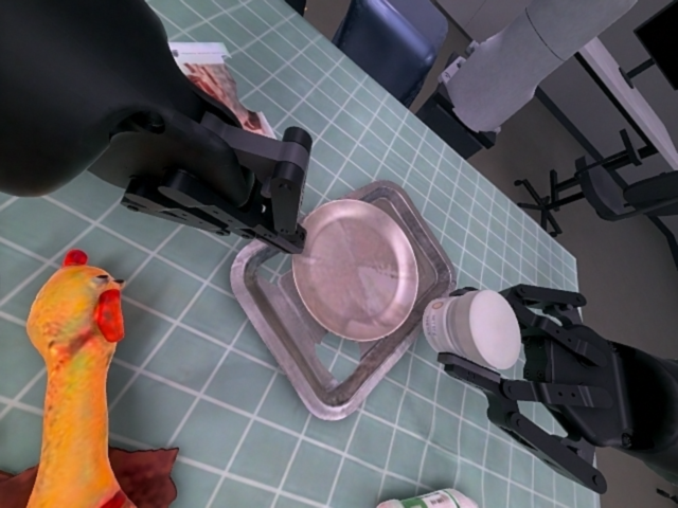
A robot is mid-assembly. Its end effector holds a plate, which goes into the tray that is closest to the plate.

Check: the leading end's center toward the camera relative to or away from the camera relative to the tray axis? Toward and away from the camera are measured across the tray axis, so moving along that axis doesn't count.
Toward
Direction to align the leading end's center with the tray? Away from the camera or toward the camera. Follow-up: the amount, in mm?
Away, 23.6 mm
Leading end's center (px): [357, 267]
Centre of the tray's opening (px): [368, 273]
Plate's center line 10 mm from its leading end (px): [362, 264]
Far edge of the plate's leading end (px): [395, 252]
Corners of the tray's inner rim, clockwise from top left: [232, 264], [391, 182], [455, 279], [333, 418]
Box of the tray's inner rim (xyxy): [232, 182, 455, 418]
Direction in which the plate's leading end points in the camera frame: [-0.42, 0.27, 0.87]
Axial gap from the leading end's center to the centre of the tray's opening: 21.1 mm
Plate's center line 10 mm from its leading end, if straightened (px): [362, 264]
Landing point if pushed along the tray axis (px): [348, 271]
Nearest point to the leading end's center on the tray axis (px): [379, 270]
